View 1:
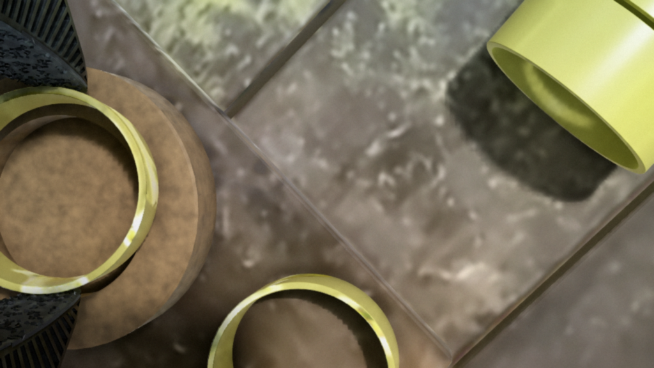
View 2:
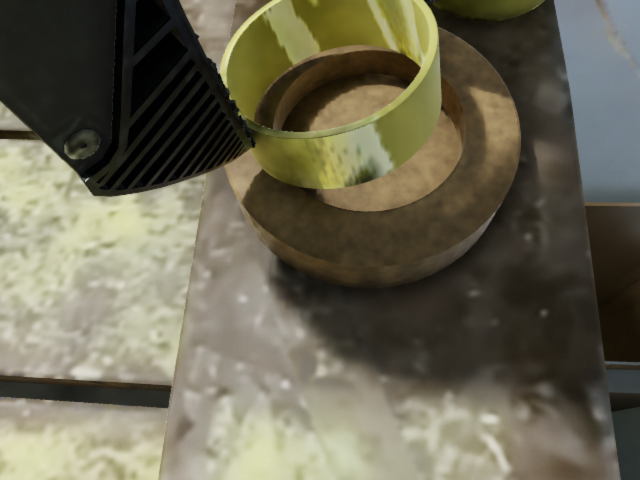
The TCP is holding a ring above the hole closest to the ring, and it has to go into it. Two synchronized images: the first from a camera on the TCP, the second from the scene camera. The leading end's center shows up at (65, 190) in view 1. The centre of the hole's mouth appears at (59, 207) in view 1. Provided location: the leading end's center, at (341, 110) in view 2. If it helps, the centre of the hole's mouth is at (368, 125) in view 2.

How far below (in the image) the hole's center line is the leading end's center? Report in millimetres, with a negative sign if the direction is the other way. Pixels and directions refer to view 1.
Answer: -4.7

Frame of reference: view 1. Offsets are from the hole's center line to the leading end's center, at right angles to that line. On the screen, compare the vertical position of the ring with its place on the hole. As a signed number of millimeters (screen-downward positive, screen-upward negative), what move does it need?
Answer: +4.7 mm

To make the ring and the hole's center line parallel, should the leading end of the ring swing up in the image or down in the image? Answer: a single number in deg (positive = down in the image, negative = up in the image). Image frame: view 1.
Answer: -2

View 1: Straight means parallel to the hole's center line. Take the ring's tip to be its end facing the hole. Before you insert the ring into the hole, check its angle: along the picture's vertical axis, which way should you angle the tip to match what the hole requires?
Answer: Up

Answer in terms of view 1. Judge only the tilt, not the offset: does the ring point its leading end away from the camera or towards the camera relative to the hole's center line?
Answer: Away

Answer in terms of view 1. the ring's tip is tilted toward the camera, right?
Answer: no

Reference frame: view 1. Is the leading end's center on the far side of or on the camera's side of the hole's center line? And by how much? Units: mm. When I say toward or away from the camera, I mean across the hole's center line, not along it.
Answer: Camera's side, 5.7 mm

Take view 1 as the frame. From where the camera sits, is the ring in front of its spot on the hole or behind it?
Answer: in front
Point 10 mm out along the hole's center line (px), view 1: (41, 210)
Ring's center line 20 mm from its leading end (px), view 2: (324, 50)
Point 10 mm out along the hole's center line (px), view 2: (370, 102)
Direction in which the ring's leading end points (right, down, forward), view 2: [0.23, 0.49, 0.84]
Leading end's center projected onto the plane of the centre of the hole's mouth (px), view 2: (341, 124)
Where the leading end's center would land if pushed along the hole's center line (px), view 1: (76, 189)

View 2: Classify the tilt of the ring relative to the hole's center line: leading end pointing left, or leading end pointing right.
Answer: Right

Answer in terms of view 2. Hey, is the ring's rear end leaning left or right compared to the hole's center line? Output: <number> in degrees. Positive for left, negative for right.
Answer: 11
